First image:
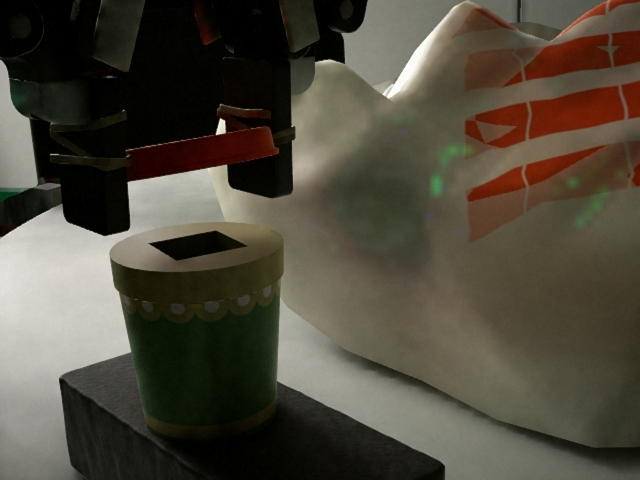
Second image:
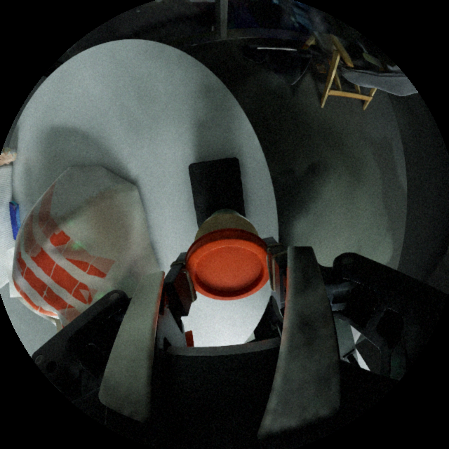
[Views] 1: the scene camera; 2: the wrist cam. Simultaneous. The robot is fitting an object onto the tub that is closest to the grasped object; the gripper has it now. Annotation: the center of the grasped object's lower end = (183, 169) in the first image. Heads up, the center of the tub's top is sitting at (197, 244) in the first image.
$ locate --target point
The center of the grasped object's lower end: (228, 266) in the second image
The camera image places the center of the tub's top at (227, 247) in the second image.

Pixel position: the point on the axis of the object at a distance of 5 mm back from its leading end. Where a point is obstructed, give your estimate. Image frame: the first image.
(179, 151)

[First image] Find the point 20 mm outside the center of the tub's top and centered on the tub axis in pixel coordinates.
(190, 171)

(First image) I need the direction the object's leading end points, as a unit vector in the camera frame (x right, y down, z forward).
[0.17, 0.98, 0.12]

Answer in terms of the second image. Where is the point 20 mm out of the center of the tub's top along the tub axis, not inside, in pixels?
(228, 260)

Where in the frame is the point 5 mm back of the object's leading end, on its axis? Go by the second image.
(229, 272)

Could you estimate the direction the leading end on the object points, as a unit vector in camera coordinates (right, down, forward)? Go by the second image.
[-0.03, -0.45, 0.89]

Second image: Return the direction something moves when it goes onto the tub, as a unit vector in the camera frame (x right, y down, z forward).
[-0.02, -0.26, 0.97]

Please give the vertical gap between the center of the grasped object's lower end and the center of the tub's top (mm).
20

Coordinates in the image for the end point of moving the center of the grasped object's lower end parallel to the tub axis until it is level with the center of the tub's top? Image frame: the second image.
(227, 252)

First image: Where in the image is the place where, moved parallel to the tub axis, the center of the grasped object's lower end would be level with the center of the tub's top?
(189, 240)

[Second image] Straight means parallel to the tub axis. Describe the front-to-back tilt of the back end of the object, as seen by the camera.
Leaning away from the camera

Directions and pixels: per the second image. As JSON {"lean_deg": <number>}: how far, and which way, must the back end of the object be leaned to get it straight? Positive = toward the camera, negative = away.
{"lean_deg": 12}

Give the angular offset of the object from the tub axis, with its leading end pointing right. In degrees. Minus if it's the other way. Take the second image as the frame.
0

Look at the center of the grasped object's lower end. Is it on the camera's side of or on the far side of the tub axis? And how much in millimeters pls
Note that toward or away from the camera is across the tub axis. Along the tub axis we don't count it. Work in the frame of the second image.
4 mm to the far side

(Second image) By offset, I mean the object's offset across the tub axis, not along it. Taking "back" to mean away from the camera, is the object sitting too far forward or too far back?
too far back
